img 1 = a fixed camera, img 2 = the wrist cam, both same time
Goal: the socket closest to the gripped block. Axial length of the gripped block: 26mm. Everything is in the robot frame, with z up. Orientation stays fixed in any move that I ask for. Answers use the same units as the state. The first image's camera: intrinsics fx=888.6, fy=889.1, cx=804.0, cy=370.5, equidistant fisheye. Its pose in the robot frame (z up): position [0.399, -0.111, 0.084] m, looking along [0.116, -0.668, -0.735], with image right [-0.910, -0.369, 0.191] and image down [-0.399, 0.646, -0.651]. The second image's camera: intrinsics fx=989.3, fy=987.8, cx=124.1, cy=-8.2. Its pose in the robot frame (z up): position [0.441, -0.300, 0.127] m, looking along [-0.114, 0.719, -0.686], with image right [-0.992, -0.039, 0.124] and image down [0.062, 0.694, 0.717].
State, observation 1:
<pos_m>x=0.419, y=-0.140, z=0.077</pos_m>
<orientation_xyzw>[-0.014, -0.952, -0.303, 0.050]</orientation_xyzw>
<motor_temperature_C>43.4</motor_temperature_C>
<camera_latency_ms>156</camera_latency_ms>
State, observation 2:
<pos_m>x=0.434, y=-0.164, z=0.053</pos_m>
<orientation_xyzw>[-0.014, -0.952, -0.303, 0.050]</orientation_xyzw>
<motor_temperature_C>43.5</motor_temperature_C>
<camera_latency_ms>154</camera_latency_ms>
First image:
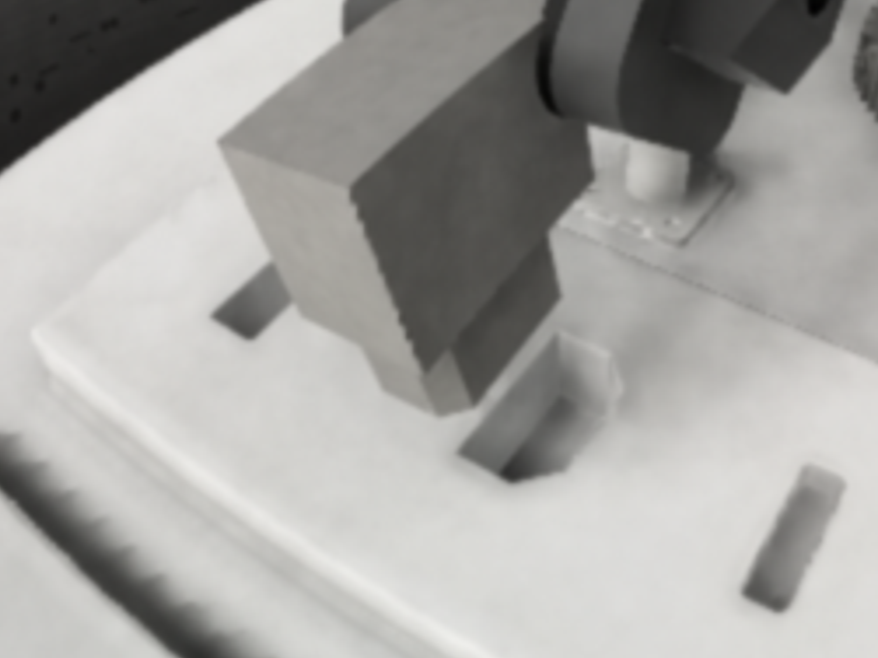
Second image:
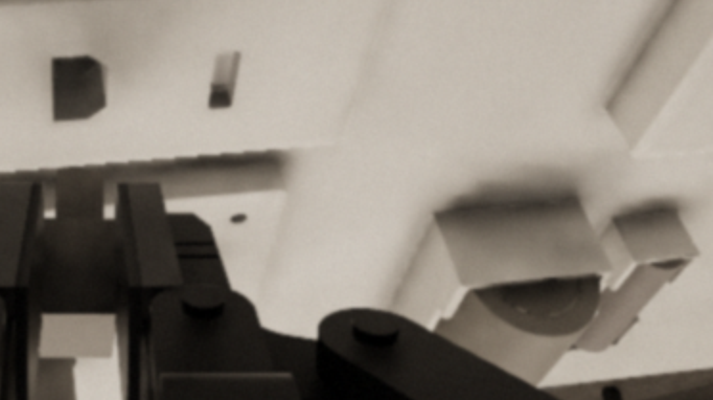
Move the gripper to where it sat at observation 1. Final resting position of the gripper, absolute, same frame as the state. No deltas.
x=0.419, y=-0.140, z=0.077
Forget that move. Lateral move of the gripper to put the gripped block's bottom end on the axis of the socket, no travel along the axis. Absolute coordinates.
x=0.432, y=-0.171, z=0.053
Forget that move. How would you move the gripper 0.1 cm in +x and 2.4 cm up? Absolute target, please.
x=0.435, y=-0.164, z=0.077
